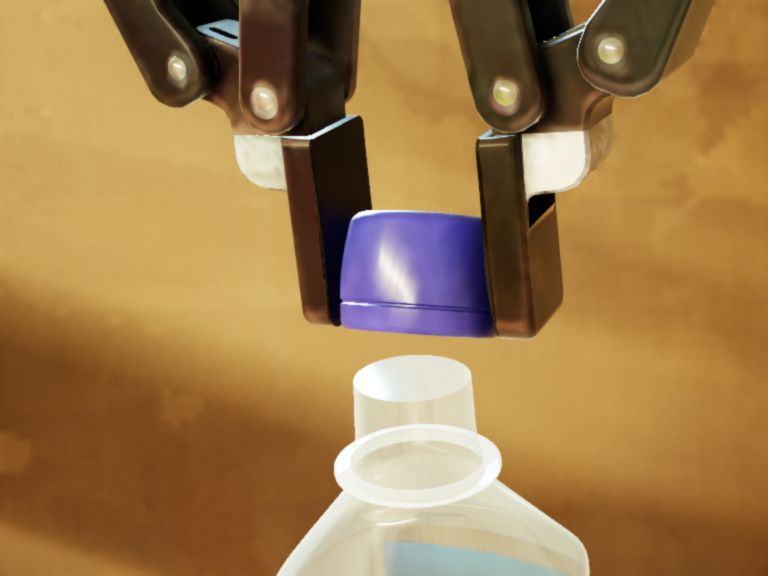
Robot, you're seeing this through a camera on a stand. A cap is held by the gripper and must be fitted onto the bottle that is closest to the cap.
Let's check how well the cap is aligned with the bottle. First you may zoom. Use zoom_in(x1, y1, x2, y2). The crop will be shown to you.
zoom_in(280, 140, 550, 410)
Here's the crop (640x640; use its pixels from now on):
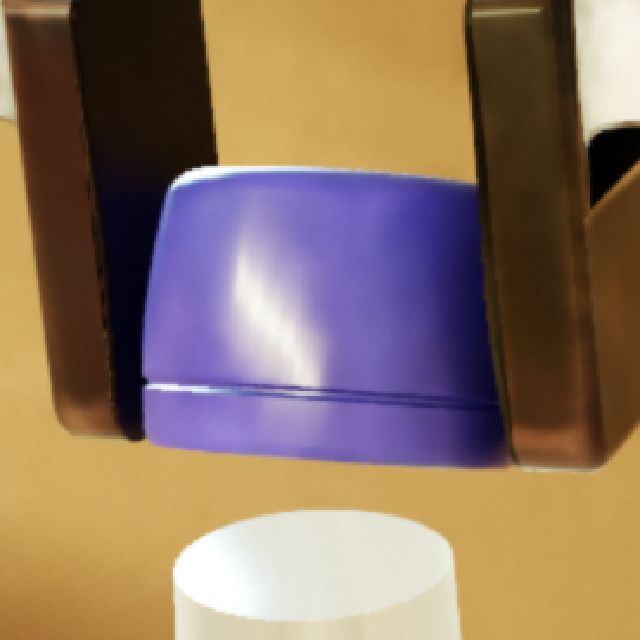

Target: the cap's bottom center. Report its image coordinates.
(330, 456)

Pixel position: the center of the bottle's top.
(313, 561)

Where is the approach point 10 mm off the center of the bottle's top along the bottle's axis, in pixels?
(306, 446)

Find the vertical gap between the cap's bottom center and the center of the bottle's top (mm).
9.3

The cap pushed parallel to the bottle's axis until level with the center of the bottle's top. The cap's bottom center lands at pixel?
(336, 563)

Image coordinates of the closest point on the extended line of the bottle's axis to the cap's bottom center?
(306, 454)

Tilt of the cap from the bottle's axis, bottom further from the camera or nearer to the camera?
nearer

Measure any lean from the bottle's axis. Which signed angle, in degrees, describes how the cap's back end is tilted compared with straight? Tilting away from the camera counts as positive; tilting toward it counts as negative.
+19.6°

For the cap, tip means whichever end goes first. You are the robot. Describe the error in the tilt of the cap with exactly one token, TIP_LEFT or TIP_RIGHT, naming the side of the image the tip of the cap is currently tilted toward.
TIP_LEFT

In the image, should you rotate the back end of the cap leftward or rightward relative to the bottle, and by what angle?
Leftward, 7.6°

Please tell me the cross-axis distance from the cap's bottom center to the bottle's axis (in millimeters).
2.0
